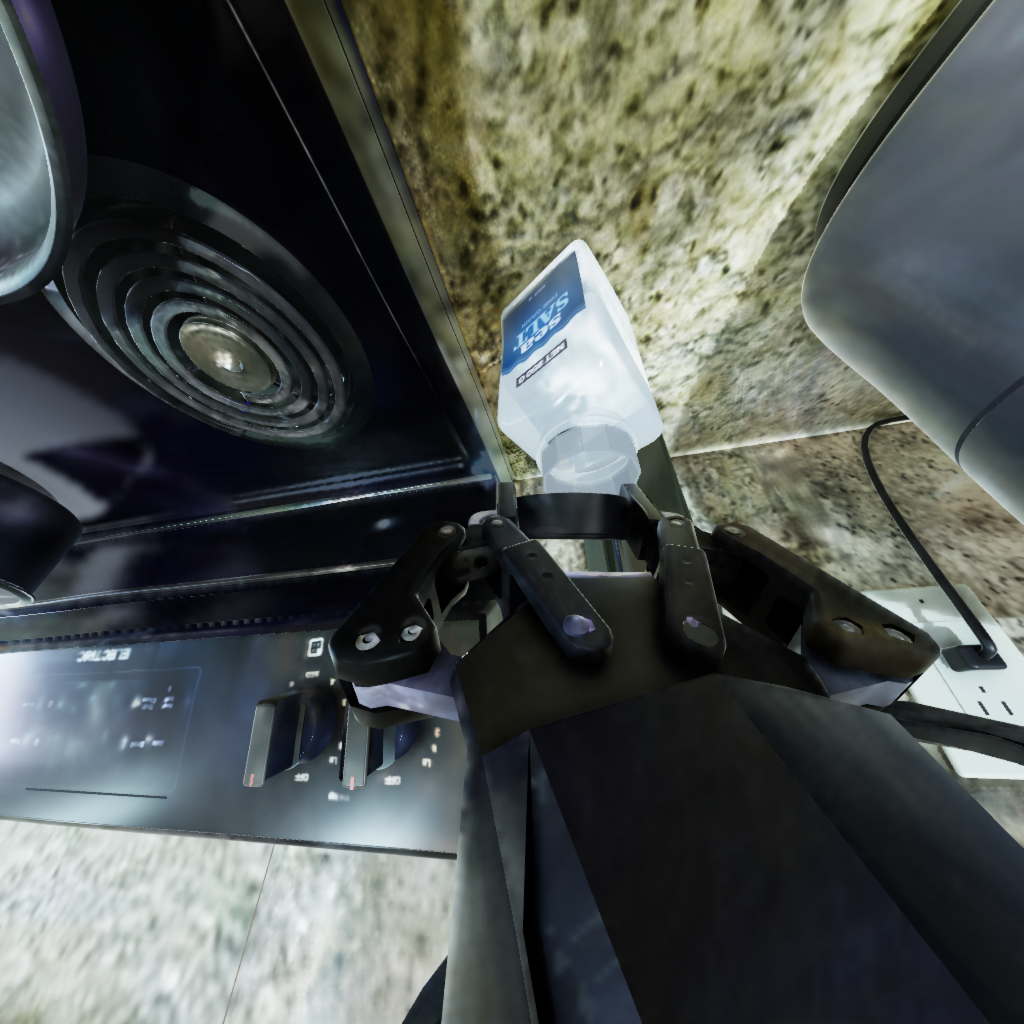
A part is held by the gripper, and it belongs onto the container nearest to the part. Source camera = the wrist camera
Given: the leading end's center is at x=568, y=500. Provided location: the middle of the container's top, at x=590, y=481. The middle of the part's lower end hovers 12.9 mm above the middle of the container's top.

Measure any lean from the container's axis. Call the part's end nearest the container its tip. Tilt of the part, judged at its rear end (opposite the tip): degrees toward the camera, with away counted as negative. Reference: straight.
-27.2°
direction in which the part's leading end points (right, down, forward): [0.01, -1.00, 0.08]

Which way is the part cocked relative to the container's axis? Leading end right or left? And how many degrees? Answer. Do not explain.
right, 7.3°

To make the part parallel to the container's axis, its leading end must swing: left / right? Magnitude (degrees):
left, 7.3°
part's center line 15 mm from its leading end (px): x=568, y=530

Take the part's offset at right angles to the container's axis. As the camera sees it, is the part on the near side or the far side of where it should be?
the near side

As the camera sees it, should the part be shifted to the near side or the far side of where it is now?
the far side
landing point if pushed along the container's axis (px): x=566, y=479
